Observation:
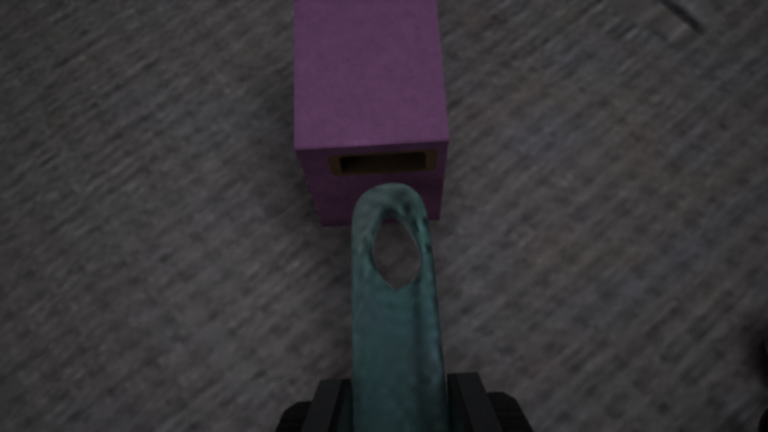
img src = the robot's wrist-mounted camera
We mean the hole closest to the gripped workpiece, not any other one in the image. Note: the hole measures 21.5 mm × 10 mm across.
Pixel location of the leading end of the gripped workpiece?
(389, 186)

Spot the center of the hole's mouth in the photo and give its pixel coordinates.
(383, 163)

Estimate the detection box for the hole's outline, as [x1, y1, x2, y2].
[338, 151, 426, 174]

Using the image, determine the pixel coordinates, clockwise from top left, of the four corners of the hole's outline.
(338, 157), (426, 151), (425, 168), (342, 174)

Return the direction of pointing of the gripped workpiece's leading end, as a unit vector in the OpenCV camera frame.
[-0.05, -0.96, 0.26]

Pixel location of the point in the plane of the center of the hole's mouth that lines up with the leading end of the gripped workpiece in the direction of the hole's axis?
(388, 167)

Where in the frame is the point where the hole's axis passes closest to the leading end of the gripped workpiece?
(384, 183)

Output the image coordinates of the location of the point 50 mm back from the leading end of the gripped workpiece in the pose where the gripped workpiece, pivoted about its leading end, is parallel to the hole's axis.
(401, 391)

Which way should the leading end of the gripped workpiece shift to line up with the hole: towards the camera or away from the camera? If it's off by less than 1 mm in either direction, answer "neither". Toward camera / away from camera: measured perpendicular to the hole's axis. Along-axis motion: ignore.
Towards

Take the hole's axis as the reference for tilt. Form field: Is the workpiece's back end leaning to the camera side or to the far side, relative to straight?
The back end leans 5.7° to the far side.

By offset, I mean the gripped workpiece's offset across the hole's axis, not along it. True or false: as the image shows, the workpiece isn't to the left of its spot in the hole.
True

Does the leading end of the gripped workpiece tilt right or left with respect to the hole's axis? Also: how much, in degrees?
0.0°
